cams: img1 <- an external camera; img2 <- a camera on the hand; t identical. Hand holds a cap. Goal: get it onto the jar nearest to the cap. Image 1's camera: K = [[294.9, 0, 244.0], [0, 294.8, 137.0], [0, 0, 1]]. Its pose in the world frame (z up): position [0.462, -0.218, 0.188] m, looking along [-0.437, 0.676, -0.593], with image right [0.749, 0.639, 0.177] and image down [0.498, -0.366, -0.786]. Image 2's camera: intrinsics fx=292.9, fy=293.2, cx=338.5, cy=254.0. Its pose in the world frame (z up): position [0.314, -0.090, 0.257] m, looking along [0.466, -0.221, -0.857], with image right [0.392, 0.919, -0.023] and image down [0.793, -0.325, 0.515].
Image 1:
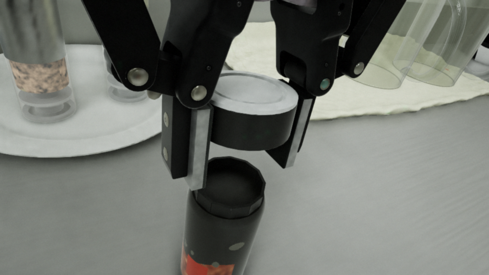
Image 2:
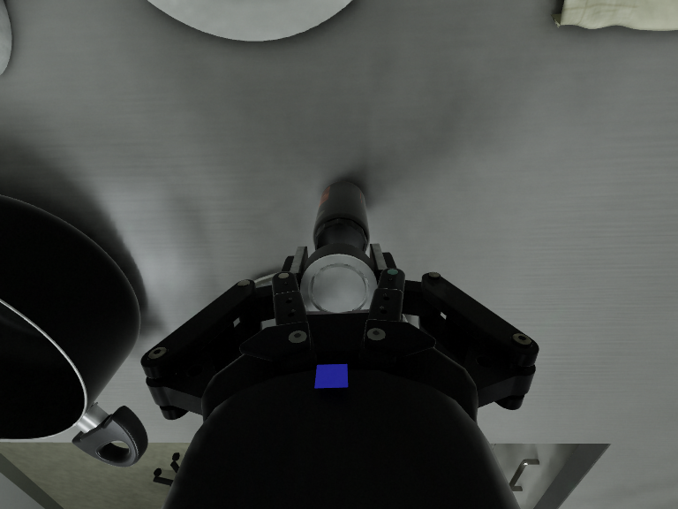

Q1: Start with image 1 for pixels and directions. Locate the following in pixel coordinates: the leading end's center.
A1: (241, 124)
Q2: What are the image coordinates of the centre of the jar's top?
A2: (230, 179)
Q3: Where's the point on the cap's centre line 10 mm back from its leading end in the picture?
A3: (245, 102)
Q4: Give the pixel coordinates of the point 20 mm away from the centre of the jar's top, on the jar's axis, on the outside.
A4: (237, 149)
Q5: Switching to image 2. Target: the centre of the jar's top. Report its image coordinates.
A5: (340, 246)
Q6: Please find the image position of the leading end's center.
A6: (339, 275)
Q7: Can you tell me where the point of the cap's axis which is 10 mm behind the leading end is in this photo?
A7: (338, 284)
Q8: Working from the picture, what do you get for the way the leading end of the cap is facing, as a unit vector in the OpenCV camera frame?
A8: [0.01, -0.41, 0.91]
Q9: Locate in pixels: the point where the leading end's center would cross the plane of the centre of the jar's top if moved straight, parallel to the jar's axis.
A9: (340, 246)
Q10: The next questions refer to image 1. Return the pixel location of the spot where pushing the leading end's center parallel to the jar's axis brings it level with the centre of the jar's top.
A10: (230, 180)
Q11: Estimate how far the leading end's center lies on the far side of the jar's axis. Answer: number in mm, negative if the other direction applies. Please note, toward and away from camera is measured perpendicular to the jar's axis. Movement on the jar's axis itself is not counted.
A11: -0.4
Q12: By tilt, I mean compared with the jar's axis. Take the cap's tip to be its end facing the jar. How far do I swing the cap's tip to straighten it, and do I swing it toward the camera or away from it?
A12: 6°, away from the camera
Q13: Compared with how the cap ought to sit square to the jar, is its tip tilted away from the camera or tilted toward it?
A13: Toward it
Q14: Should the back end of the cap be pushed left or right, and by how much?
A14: Right, 3°
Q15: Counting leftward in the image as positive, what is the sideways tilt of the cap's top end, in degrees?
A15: 3°
